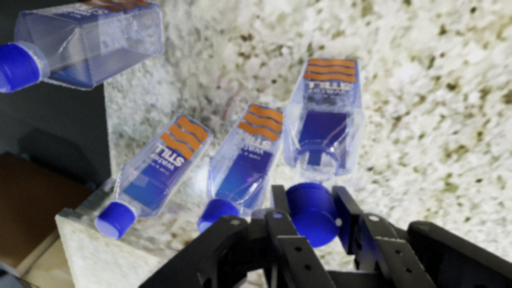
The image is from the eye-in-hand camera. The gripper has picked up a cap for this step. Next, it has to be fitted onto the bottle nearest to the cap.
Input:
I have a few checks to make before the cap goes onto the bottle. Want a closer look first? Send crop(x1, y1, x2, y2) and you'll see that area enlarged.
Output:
crop(260, 160, 370, 270)
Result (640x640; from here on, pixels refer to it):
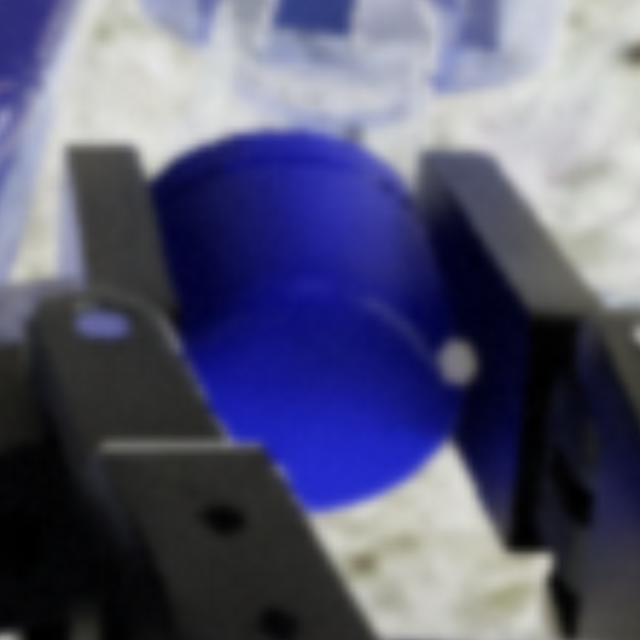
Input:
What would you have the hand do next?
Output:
Swing the cap's tail end 14.8° left and 3.0° away from the camera, pivoting on its leading end. Shift the cap 2.0 mm right and 3.9 mm toward the camera. Then guide it straight on.
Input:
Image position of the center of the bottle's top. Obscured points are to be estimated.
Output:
[307, 143]
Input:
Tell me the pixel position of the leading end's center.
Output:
[269, 248]
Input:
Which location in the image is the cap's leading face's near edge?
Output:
[287, 128]
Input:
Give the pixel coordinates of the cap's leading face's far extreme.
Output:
[252, 357]
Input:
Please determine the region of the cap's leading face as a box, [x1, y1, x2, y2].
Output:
[117, 129, 423, 357]
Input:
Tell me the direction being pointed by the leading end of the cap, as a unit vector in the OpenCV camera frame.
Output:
[0.02, -0.52, 0.86]
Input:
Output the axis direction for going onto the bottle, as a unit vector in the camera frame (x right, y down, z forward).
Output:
[0.27, -0.53, 0.80]
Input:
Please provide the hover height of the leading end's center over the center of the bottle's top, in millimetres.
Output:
12.9 mm
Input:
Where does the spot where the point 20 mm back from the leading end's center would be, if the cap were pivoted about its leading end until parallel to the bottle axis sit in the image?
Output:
[241, 398]
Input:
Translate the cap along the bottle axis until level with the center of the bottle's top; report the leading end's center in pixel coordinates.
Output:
[284, 166]
